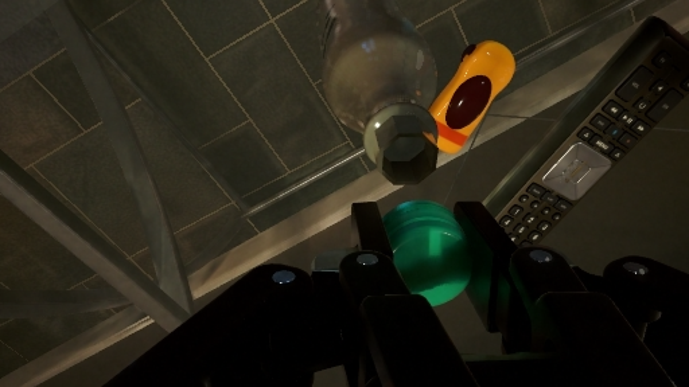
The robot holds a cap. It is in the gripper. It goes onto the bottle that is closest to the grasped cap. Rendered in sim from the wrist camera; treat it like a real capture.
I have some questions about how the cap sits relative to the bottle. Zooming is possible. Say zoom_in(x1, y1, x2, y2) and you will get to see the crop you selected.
zoom_in(300, 110, 550, 360)
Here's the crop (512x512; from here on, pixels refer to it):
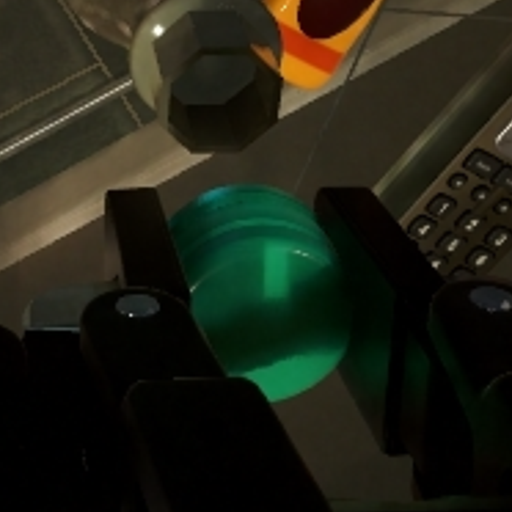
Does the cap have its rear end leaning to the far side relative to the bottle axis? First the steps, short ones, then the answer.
If it were straight, the cap would be seen about 40° from end-on
It's seen about 32° from end-on
Its rear end leans 40 - 32 = 8° to the near side, so its leading end points to the far side
Answer: No
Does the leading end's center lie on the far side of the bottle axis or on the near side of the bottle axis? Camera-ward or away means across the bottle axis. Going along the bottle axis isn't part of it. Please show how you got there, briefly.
Leading end at [239, 263], bottle at [220, 102]
Gap along the axis ≈ 29.6 mm
Pushed straight on, it lands at [206, 151]
Its miss has a component of 42.5 px to the far side
Scale that way ≈ 5.19 px/mm
Offset = 42.5 / 5.19 = 8.2 mm
Answer: Far side
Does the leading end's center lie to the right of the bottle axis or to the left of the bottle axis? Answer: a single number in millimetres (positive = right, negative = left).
-4.6
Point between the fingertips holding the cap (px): [233, 246]
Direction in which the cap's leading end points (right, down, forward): [-0.05, -0.44, 0.90]
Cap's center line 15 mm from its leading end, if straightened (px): [260, 333]
